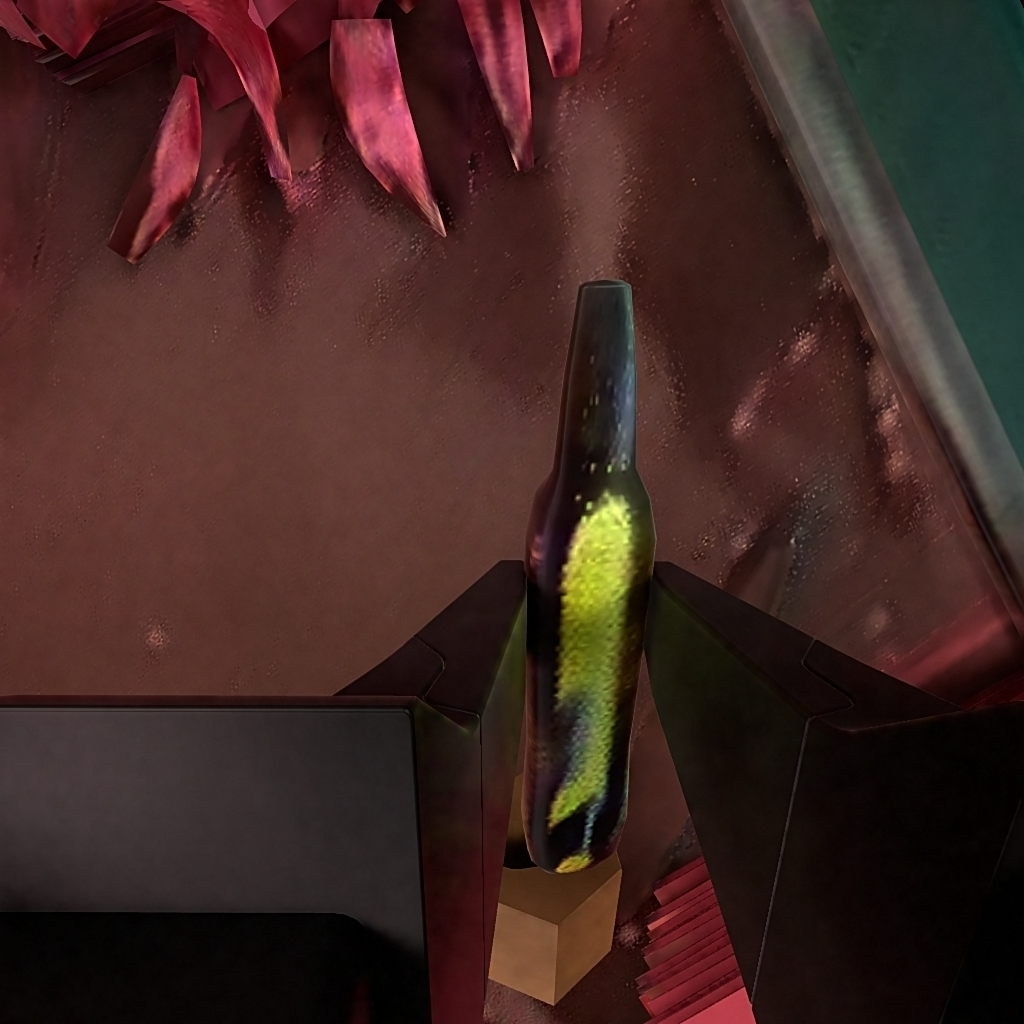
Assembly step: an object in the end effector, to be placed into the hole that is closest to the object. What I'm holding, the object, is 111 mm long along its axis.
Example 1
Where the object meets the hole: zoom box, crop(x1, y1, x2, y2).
crop(280, 394, 910, 1024)
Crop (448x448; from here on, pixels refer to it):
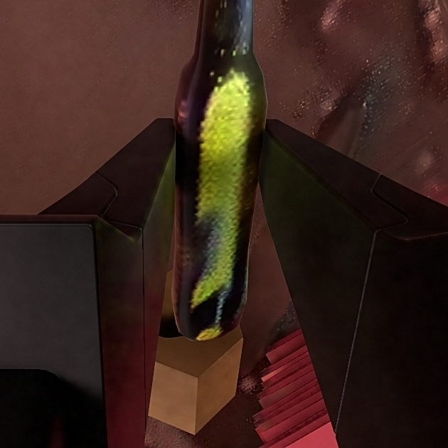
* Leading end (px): [206, 332]
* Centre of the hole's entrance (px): [184, 317]
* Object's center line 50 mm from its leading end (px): [215, 197]
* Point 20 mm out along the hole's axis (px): [185, 279]
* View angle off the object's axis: 34°
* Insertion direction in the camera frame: [0.01, 0.83, 0.56]
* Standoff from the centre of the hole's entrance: 16.8 mm
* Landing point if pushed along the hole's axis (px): [204, 363]
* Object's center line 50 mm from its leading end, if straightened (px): [215, 208]

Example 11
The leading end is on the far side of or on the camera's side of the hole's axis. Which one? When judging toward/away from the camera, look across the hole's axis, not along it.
Camera's side

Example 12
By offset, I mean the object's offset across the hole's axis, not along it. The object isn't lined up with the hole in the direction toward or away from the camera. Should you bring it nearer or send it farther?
Farther

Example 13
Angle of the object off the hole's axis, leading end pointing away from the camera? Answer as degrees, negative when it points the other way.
-4

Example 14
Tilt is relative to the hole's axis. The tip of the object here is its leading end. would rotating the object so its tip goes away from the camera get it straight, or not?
yes
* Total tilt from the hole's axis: 4°
